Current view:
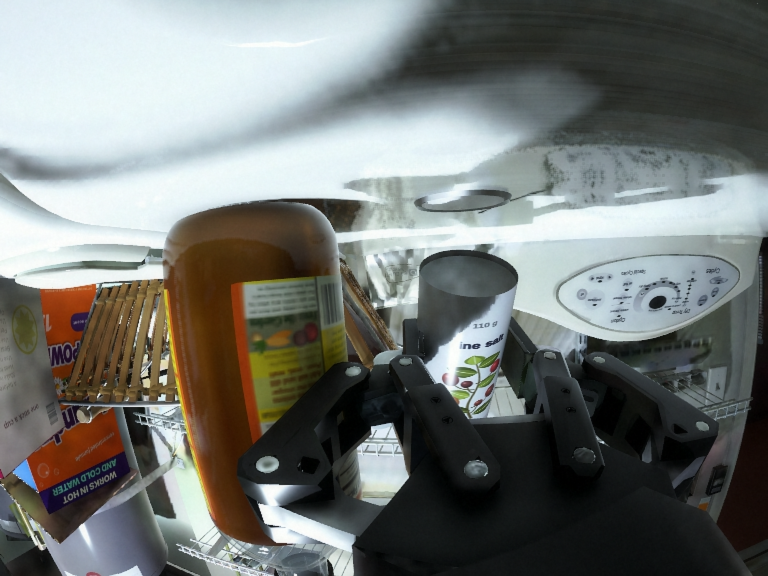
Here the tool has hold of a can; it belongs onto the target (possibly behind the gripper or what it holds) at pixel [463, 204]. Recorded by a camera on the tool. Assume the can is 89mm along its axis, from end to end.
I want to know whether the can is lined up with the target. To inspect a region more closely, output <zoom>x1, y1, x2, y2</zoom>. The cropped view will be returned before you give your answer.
<zoom>250, 150, 640, 540</zoom>
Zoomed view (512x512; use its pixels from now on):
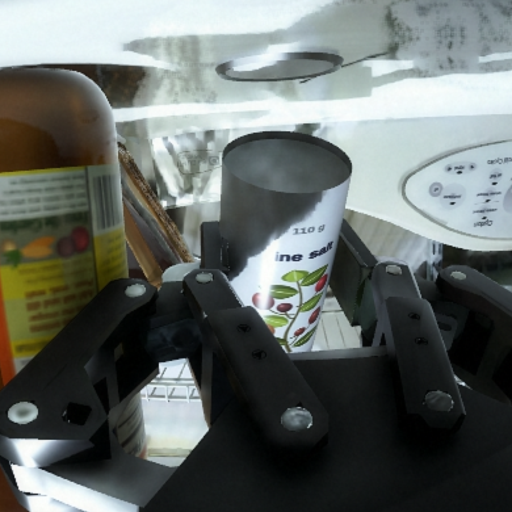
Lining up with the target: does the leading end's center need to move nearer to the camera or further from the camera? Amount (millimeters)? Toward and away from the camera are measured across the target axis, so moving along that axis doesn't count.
Can't tell exactly from this view: somewhere between 2.0 mm nearer and 9.0 mm further. I'd look again from closer, or from another side.
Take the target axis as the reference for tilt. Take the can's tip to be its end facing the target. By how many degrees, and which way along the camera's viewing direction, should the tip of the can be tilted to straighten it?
27° away from the camera
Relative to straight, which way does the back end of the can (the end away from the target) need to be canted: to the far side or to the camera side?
Camera side
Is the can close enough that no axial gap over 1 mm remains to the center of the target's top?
No
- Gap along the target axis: 27.1 mm
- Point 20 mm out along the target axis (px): [284, 135]
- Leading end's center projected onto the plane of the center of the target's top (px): [281, 70]
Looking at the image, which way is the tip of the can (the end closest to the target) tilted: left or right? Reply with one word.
right
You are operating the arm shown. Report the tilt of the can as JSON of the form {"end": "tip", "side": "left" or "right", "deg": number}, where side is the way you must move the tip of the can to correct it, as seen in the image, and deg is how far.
{"end": "tip", "side": "left", "deg": 8}
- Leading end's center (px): [287, 158]
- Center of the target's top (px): [279, 70]
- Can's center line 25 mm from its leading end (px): [280, 224]
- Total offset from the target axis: 0.4 mm
